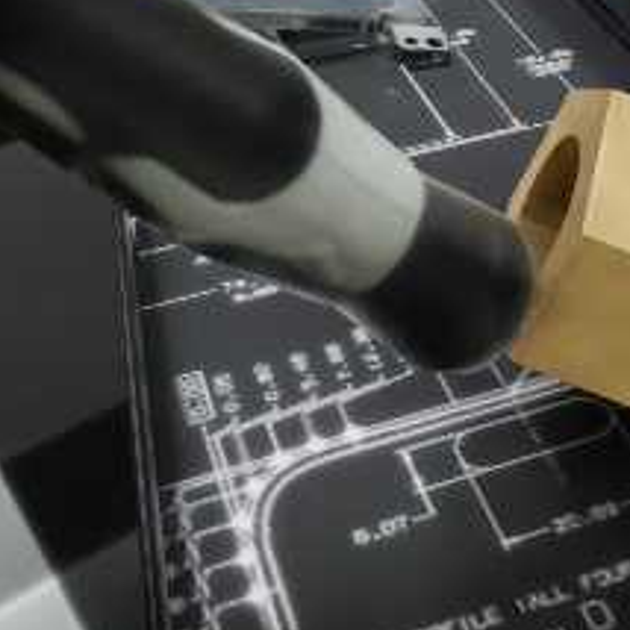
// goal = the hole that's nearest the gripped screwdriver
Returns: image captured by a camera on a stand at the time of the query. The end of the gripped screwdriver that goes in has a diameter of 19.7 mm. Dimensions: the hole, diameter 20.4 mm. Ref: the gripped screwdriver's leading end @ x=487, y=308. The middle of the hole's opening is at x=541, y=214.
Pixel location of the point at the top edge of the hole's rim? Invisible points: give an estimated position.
x=571, y=133

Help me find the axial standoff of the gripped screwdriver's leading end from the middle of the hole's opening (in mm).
5.1

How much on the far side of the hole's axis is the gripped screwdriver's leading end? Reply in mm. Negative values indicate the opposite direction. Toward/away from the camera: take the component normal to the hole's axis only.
-12.6

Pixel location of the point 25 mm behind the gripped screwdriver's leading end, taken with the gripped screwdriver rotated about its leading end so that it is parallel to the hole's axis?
x=268, y=222

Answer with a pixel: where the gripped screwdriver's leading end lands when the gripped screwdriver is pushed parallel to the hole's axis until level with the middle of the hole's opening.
x=531, y=325

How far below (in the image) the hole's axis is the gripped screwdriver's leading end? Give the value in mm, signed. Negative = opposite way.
11.9

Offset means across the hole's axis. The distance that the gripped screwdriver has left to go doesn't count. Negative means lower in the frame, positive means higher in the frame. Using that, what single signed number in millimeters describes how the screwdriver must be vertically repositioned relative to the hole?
+11.9 mm

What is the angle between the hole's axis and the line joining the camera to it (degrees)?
76

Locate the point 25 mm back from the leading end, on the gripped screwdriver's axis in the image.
x=301, y=191

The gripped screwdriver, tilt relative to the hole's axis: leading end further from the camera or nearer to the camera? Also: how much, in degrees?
18 deg further

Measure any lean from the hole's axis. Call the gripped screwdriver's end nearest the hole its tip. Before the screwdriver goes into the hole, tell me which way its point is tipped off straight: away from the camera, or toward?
Away

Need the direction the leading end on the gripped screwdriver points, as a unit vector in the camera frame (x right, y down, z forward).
[0.79, 0.52, 0.33]

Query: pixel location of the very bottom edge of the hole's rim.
x=510, y=297

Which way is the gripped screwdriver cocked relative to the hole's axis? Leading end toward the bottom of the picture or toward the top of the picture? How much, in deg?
10 deg down

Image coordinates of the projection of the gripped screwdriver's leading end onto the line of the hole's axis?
x=501, y=199
